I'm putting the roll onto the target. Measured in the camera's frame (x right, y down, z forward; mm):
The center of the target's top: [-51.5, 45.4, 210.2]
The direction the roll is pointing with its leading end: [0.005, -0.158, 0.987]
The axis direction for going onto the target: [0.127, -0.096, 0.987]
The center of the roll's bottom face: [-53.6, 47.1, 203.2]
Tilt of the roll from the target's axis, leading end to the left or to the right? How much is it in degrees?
left, 7 degrees
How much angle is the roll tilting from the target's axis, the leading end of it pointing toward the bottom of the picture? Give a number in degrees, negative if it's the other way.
-4
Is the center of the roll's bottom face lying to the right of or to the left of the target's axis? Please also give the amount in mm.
left, 1.2 mm
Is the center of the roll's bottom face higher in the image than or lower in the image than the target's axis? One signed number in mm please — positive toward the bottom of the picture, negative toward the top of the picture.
1.1
